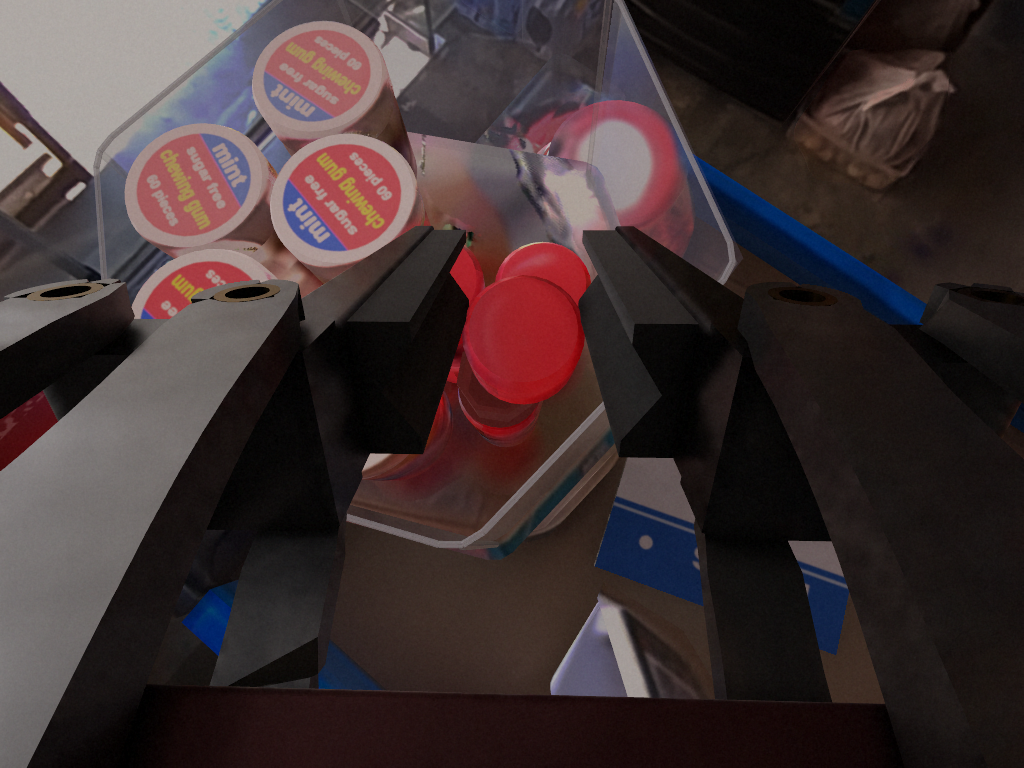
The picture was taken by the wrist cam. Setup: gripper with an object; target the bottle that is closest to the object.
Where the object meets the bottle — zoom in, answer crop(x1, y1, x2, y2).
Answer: crop(420, 240, 670, 490)
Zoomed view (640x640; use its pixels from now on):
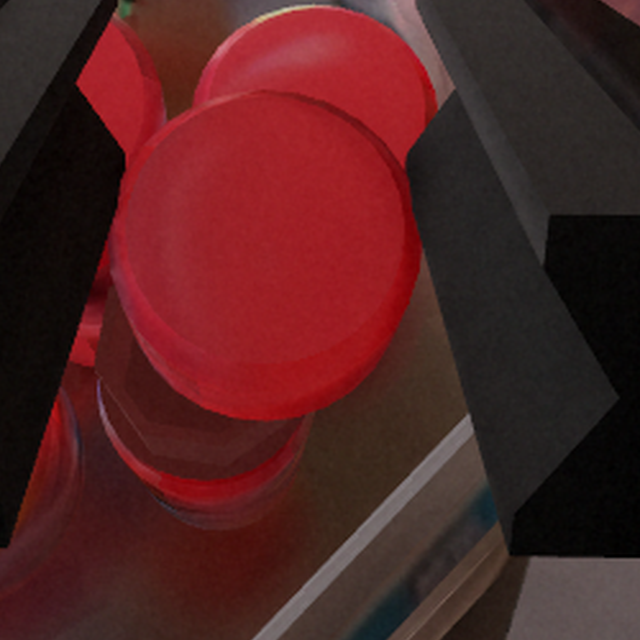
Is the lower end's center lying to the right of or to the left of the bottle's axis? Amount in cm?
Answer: Right, 0.72 cm
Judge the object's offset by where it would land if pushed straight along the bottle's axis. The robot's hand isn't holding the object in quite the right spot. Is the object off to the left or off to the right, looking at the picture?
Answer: It's off to the right.
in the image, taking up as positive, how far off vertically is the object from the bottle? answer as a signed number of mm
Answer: +4.3 mm
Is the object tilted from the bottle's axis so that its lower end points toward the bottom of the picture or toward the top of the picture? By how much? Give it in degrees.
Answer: 0°
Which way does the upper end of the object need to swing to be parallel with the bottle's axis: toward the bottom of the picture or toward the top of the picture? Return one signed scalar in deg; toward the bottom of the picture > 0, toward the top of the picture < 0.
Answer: 0
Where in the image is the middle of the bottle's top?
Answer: (198, 342)
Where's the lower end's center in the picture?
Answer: (263, 284)
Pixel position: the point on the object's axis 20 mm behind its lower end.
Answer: (264, 225)
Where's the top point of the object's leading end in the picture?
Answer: (263, 153)
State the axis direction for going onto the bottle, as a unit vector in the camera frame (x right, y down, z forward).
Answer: [0.01, 0.20, 0.98]
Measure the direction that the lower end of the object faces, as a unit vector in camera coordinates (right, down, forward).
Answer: [0.02, 0.20, 0.98]
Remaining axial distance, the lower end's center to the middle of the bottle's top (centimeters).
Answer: Unclear from nearly end-on: roughly 0.00 to 1.40 cm. A side view would help.
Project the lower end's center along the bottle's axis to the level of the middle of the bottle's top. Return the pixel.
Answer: (263, 305)
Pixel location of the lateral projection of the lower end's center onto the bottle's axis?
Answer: (195, 324)
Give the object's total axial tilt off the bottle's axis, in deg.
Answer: 0°
